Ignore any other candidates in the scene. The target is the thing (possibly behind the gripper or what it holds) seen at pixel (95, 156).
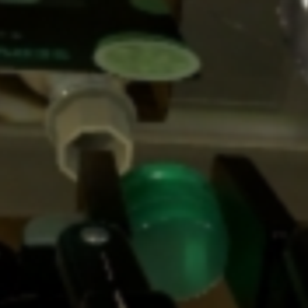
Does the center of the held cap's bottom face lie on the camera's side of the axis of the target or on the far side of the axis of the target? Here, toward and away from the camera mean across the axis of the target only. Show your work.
Leading end at (158, 206), target at (95, 156)
Gap along the axis ≈ 32.3 mm
Pushed straight on, it lands at (139, 122)
Its miss has a component of 26.6 px towards the camera
Scale that way ≈ 3.09 px/mm
Offset = 26.6 / 3.09 = 8.6 mm
Answer: camera's side
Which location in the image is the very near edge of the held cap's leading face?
(152, 161)
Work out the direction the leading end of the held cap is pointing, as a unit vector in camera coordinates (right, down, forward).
[-0.01, -0.55, 0.83]
